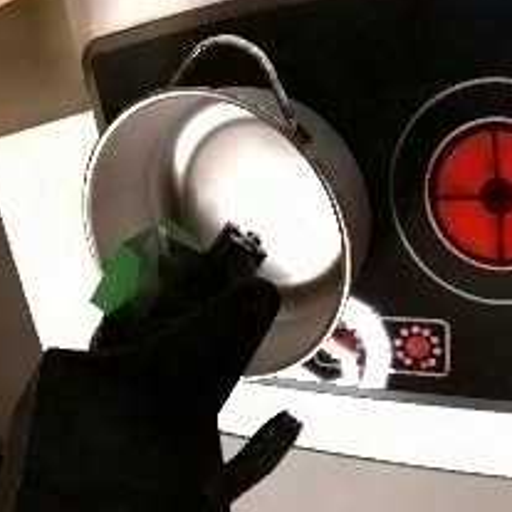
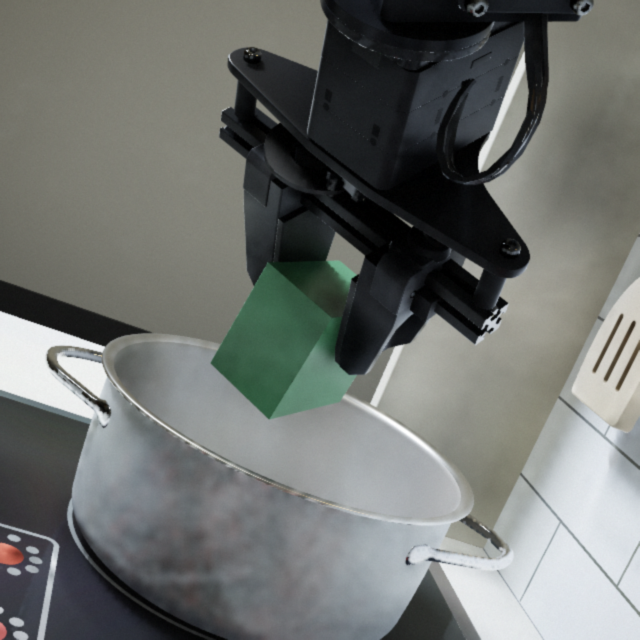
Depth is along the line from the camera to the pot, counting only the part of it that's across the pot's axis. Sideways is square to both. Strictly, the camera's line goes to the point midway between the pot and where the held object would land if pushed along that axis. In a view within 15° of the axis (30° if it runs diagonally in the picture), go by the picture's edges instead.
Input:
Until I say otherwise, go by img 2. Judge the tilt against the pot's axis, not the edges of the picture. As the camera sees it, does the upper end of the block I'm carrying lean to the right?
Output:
Yes
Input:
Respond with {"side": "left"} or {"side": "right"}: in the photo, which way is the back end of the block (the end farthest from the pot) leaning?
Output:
{"side": "right"}
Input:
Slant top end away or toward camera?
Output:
away
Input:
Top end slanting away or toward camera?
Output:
toward
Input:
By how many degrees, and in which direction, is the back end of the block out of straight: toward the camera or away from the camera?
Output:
11°, toward the camera
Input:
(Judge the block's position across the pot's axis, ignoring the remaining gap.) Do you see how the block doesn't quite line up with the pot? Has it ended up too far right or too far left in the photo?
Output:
It's ended up too far left.
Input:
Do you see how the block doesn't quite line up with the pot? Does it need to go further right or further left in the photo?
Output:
It needs to go further right.
